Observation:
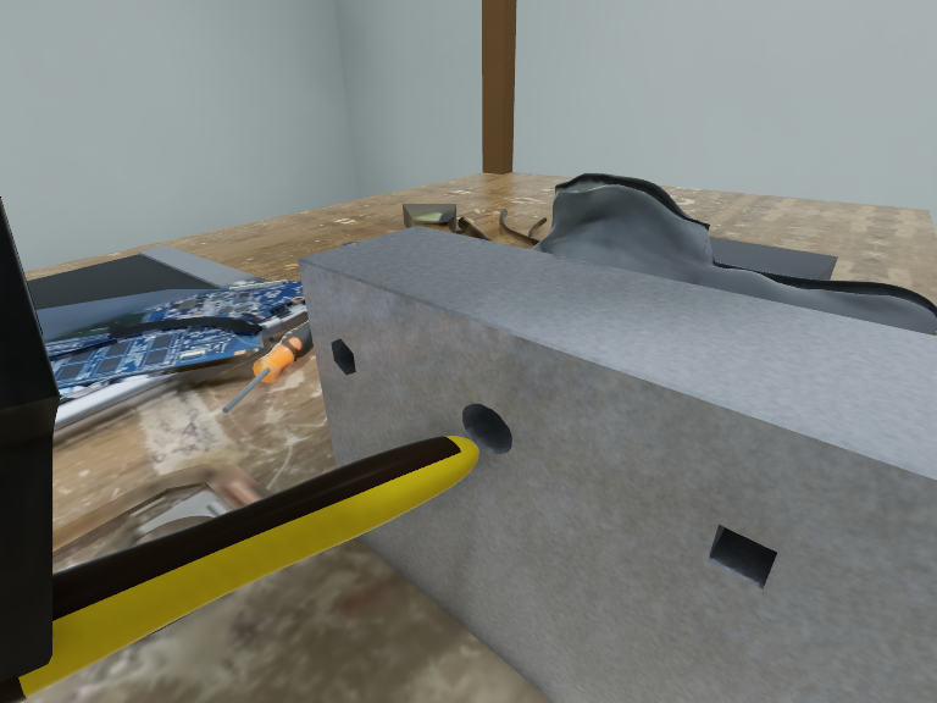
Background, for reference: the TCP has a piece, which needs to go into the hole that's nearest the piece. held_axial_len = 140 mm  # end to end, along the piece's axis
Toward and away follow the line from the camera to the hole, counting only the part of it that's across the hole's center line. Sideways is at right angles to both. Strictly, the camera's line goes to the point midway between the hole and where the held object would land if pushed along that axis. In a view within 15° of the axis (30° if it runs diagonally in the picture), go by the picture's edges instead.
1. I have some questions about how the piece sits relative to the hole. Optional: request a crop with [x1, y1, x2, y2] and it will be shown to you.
[260, 360, 550, 650]
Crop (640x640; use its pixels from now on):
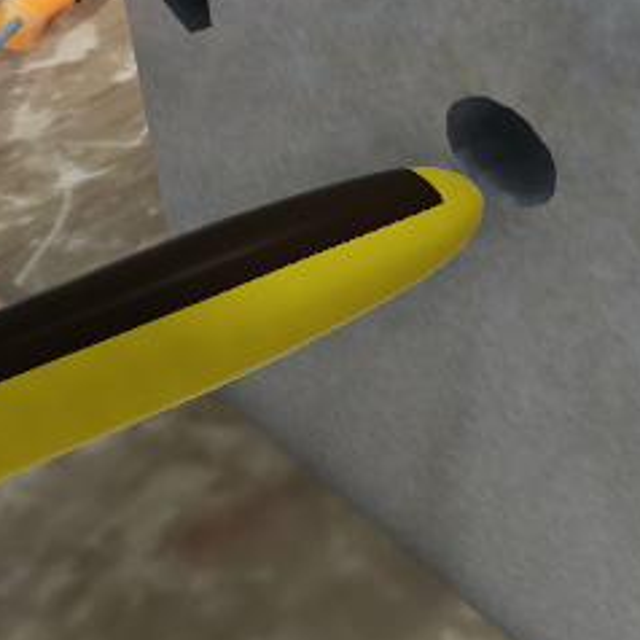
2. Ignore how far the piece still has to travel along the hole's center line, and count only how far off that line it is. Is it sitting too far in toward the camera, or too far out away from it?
Too far out away from it
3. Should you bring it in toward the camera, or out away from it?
In toward the camera
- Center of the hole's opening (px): (499, 152)
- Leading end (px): (468, 193)
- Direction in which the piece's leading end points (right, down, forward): [0.73, -0.18, 0.66]
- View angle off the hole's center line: 52°
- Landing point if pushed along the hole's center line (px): (492, 175)
